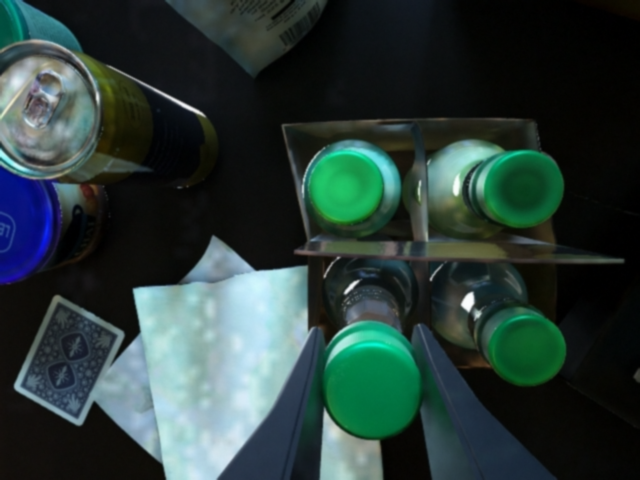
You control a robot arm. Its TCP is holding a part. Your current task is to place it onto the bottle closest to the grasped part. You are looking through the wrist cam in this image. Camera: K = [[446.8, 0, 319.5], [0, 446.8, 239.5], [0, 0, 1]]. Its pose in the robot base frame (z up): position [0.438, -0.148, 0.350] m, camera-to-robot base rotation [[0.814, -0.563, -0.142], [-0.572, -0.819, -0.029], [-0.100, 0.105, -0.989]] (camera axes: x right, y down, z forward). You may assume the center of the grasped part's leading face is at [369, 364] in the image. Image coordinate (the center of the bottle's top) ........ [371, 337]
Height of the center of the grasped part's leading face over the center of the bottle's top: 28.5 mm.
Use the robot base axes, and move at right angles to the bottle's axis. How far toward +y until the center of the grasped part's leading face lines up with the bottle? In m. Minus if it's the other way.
-0.0018
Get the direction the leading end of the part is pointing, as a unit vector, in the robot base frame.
[-0.04, -0.02, -1.00]
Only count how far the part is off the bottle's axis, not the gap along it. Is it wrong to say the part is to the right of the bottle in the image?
Yes
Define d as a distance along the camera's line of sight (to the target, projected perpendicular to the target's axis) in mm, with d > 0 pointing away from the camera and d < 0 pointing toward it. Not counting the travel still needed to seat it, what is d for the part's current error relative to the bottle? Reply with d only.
-1.5
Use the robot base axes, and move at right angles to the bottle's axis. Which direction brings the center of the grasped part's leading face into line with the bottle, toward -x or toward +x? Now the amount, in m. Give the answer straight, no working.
+x, 0.0001 m
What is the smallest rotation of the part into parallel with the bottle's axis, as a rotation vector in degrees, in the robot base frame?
[1, -2, 0]
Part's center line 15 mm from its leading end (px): [371, 385]
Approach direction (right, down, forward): [0.10, -0.10, 0.99]
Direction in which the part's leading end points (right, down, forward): [0.08, -0.07, 0.99]
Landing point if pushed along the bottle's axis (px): [368, 333]
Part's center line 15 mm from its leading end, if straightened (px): [369, 387]
